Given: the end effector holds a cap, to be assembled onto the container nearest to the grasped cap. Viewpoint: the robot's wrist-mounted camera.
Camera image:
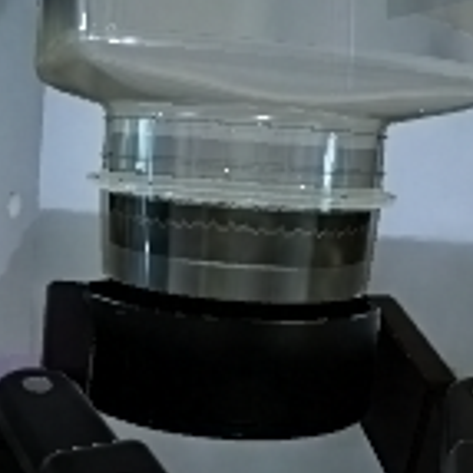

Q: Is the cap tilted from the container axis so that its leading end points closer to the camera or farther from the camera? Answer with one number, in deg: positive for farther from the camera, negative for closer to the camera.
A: +1
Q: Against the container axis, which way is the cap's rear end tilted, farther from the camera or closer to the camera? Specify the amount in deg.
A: 1° closer
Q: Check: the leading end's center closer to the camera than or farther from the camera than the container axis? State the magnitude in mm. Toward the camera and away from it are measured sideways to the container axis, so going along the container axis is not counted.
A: Hard to tell from this view: somewhere between 9 mm closer and 8 mm farther. A closer look or another angle would help.
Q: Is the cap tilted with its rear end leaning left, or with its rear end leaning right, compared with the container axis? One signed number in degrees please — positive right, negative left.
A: 0
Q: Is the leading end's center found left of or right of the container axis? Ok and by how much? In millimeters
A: 0 mm
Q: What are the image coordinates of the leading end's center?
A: (230, 295)
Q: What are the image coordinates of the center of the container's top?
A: (234, 278)
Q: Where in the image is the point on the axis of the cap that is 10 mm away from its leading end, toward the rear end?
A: (226, 349)
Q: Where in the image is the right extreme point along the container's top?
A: (367, 287)
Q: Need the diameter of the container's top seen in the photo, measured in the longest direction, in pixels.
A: 268
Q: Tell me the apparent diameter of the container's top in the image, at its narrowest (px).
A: 40
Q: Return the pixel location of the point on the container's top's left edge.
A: (101, 267)
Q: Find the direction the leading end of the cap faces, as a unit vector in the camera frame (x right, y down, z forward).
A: [0.06, -1.00, -0.01]
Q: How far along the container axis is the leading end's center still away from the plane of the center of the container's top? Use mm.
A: 3 mm
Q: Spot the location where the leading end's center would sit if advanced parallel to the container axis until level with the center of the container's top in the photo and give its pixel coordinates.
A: (231, 278)
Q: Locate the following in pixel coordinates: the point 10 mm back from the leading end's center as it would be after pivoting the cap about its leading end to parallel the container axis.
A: (225, 348)
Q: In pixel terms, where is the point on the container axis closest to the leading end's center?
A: (233, 295)
